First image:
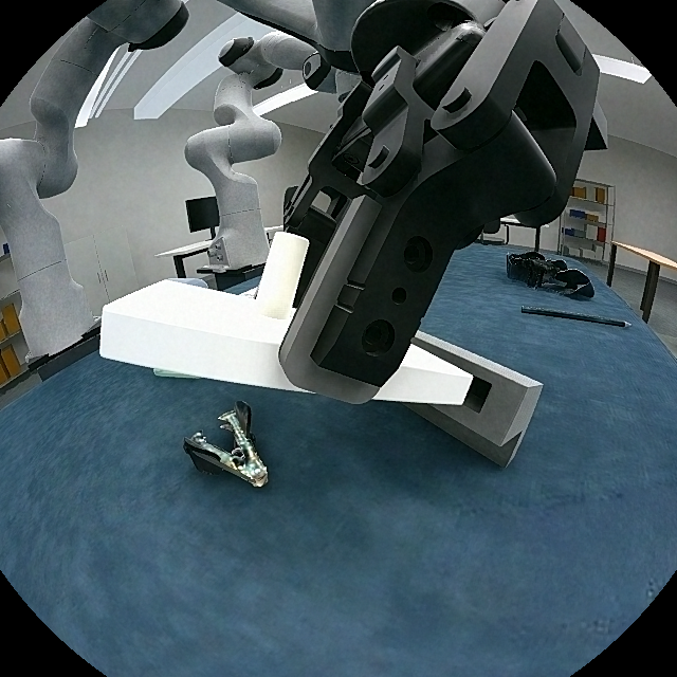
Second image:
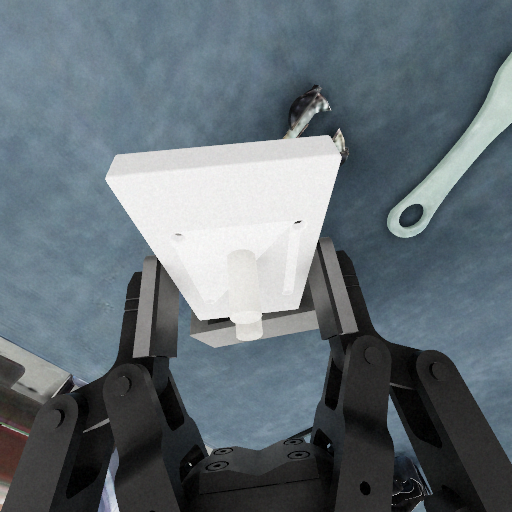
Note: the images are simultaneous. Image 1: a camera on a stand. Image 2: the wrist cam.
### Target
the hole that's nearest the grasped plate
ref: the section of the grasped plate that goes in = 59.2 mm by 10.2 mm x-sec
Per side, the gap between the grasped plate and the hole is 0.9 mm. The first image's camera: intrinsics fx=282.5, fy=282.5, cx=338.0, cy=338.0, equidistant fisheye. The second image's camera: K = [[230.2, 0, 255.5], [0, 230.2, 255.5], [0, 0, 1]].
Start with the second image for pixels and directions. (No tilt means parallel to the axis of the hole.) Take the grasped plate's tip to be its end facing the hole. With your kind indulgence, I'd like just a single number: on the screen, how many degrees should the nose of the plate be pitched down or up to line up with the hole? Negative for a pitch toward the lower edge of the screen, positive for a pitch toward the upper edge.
+2.0°

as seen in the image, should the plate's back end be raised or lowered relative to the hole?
it should be lowered.

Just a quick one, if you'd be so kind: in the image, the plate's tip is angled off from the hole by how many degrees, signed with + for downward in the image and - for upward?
+2.0°

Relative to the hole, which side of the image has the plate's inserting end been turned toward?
Left

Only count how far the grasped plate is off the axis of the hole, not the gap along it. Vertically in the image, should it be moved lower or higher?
Higher

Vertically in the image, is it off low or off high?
Low
